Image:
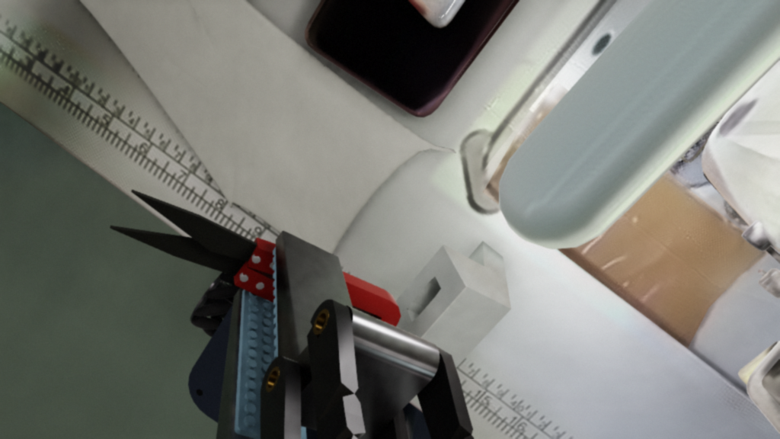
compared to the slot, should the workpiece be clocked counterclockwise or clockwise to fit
clockwise
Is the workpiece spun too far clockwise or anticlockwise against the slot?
anticlockwise
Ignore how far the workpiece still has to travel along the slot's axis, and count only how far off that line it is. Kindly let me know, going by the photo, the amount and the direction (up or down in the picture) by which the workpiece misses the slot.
Down, 13.2 mm
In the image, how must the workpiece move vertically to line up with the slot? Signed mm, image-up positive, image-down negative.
+13.2 mm
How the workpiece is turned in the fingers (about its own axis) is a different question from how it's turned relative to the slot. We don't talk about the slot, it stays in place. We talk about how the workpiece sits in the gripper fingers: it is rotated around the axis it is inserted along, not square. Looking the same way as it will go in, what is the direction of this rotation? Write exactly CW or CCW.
CCW
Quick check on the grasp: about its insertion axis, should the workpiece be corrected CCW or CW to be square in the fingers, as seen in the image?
CW
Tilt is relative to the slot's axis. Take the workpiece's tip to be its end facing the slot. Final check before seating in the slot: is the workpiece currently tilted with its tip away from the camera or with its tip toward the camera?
It is tilted with its tip 2° away from the camera.
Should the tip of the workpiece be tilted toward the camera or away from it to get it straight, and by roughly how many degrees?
Toward the camera, 2°
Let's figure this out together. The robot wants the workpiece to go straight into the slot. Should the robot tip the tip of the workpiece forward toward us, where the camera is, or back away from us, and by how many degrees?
Forward toward us, 2 degrees.
